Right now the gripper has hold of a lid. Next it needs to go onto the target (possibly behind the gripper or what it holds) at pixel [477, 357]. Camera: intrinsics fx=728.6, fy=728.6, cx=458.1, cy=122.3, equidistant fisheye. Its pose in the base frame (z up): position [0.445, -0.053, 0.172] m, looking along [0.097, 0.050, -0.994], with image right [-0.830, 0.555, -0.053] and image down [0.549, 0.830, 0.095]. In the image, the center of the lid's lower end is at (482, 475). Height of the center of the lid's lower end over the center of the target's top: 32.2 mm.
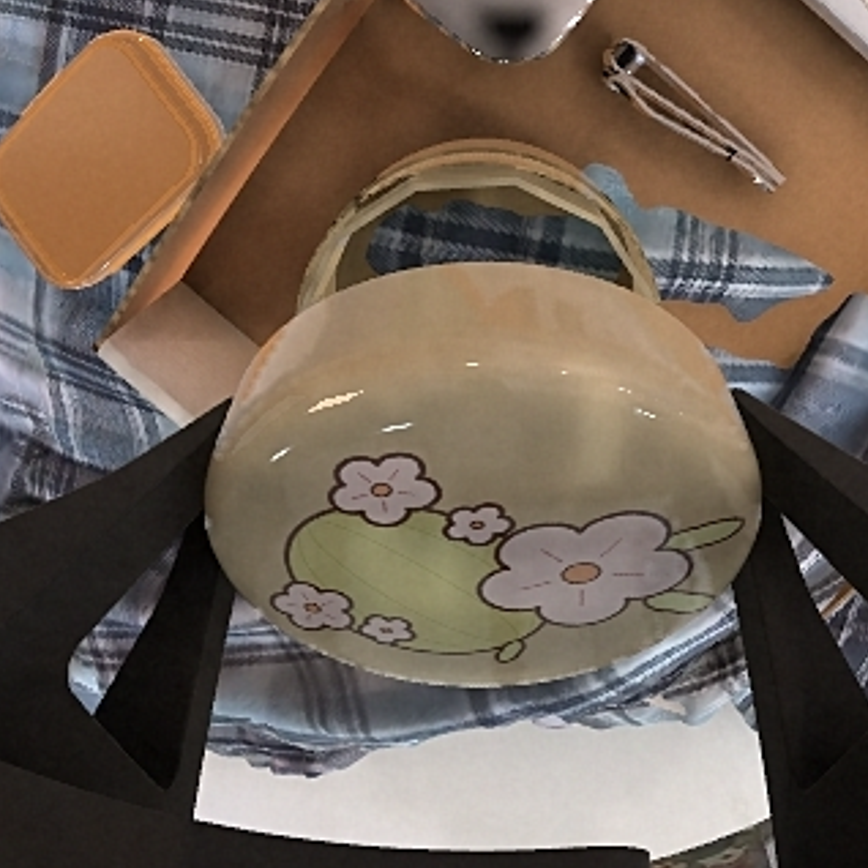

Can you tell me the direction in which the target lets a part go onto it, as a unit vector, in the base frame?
[0.00, 0.00, -1.00]
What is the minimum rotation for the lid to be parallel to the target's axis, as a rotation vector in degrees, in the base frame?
[13, -7, 0]
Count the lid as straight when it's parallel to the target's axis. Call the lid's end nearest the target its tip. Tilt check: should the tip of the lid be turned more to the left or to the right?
right
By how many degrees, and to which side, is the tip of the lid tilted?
2° to the left
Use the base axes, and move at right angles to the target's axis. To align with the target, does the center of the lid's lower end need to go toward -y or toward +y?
-y
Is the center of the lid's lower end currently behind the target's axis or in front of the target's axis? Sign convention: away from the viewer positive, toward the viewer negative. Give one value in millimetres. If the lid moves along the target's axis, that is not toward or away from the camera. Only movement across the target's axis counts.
+5.2
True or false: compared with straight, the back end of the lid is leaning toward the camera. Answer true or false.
false
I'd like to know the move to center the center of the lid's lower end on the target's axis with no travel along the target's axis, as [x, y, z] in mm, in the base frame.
[-1.4, -5.4, 0.0]
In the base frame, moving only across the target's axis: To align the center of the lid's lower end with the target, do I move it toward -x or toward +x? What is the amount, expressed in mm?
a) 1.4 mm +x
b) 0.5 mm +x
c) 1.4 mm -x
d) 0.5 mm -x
c
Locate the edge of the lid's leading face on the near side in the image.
(499, 261)
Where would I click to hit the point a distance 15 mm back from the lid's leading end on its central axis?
(483, 556)
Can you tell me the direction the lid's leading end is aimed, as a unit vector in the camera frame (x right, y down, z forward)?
[0.02, -0.35, 0.94]
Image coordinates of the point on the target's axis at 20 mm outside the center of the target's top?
(473, 407)
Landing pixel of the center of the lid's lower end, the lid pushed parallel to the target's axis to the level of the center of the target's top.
(486, 382)
